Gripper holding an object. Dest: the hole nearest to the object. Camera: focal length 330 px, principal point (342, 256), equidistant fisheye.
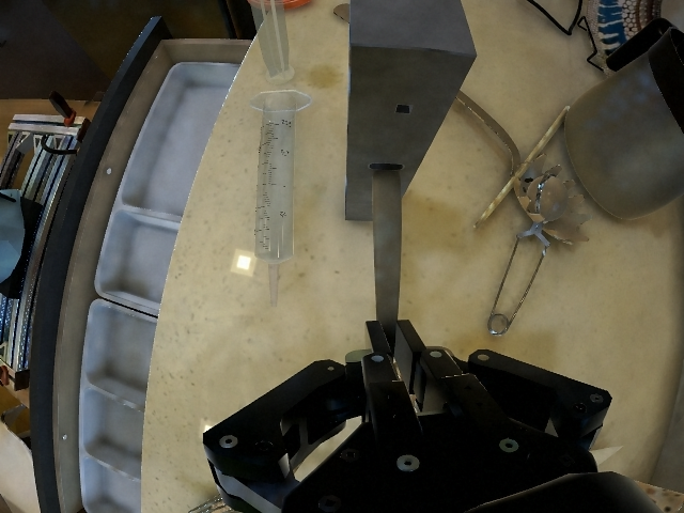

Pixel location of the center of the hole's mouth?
(386, 166)
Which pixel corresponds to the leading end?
(386, 170)
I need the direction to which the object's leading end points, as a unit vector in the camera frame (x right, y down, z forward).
[0.00, -1.00, -0.01]
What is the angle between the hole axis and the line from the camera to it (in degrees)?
66°
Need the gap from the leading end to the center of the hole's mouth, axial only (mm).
0.2 mm
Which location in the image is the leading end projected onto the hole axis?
(386, 167)
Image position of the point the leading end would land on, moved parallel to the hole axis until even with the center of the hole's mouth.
(386, 169)
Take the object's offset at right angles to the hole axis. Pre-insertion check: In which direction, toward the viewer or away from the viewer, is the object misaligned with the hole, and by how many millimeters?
Away from the viewer, 4.0 mm
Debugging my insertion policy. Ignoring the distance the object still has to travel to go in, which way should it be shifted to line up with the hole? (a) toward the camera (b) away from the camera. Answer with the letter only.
a
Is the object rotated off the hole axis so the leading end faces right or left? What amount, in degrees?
0°
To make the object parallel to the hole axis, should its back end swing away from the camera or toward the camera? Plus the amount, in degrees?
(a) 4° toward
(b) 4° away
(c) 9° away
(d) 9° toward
d
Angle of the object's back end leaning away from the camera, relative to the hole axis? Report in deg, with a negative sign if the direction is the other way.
9
